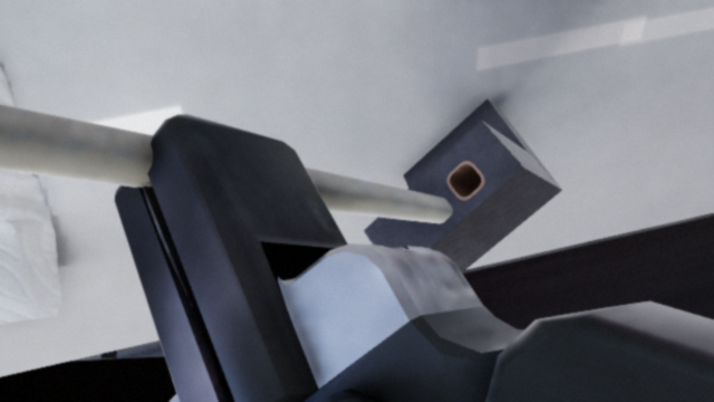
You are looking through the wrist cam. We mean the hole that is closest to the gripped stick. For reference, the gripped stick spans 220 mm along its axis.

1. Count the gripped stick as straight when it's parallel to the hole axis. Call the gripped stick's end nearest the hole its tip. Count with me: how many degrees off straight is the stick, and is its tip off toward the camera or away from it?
3 degrees, toward the camera.
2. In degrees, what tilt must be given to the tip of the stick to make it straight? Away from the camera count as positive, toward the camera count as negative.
+3°
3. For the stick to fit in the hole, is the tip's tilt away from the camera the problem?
No
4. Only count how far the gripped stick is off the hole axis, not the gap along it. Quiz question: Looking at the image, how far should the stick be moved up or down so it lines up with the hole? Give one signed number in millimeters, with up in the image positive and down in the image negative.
+9.0 mm
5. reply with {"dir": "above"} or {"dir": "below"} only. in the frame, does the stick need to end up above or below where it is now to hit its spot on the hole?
{"dir": "above"}
